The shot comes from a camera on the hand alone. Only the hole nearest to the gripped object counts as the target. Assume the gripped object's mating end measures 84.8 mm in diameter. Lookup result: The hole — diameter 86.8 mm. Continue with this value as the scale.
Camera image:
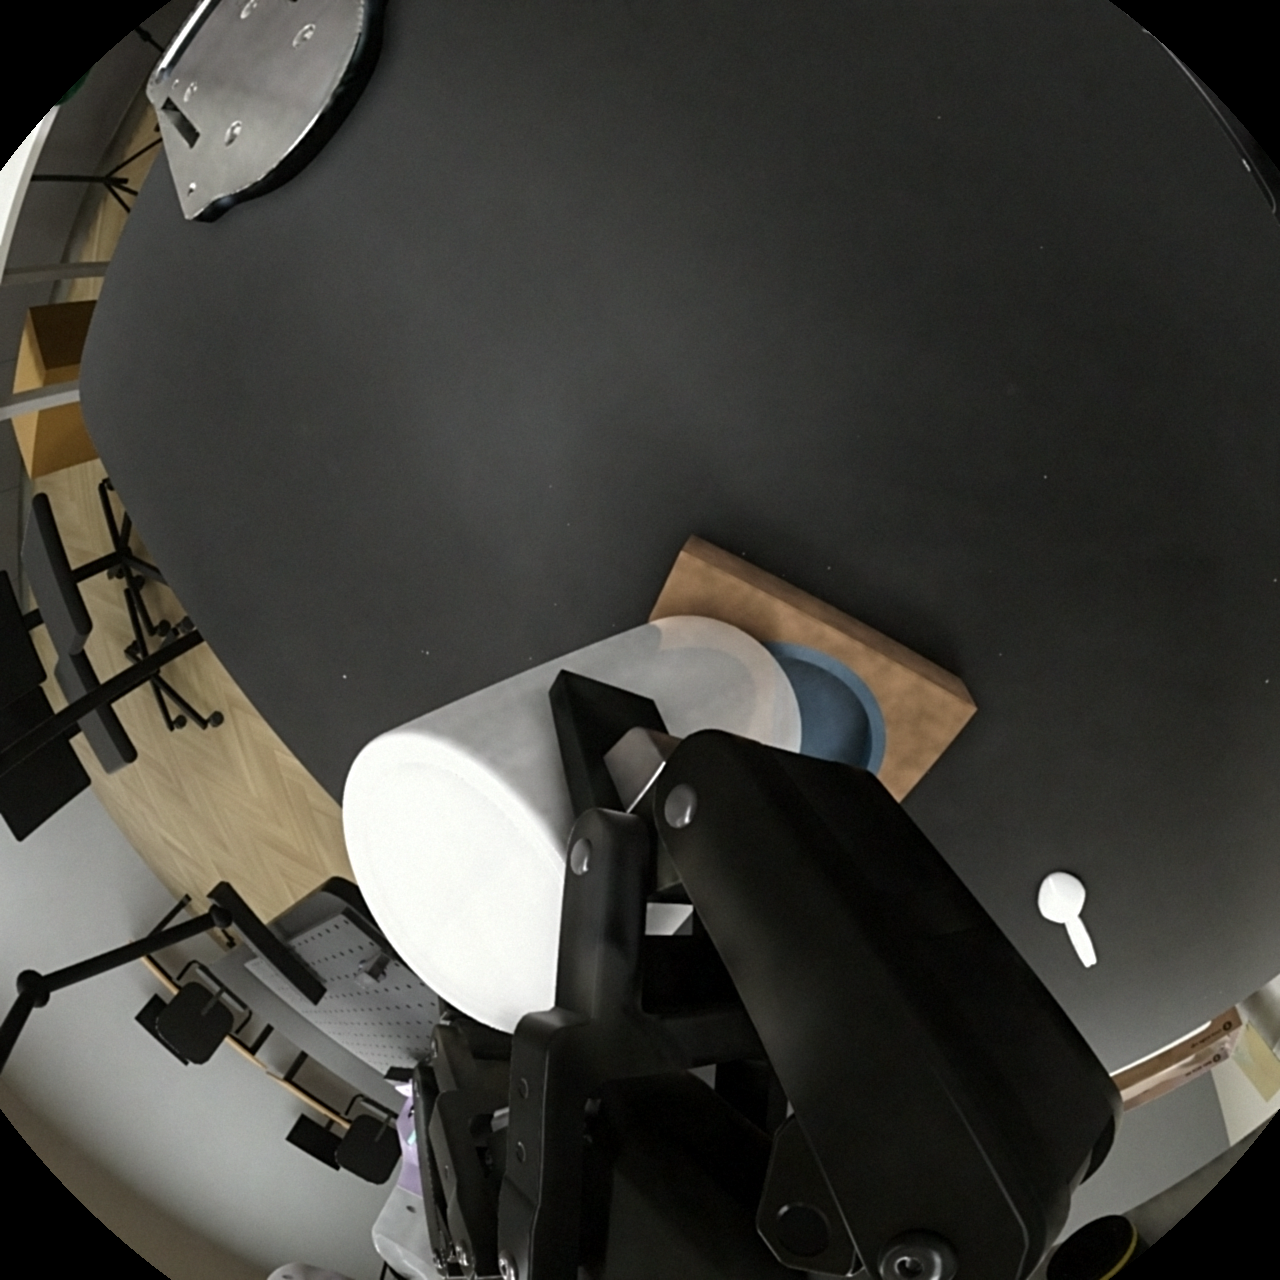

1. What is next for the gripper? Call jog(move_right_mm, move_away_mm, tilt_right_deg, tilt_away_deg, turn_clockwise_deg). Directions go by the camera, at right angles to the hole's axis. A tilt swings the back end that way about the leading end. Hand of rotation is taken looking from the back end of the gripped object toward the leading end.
jog(31.8, 15.2, 13, 14, 0)

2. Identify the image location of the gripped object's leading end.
(691, 726)

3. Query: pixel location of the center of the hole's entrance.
(768, 750)

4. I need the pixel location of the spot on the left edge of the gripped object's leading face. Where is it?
(594, 701)

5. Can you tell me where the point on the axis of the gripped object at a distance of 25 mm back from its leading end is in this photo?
(665, 747)

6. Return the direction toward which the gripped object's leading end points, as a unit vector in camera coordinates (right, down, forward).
[0.44, -0.13, 0.89]

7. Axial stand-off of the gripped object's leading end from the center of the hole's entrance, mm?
14.8 mm

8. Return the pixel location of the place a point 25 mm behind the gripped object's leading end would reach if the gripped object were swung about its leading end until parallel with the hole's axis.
(679, 766)

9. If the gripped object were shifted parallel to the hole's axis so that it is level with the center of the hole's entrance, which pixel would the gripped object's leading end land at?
(697, 706)
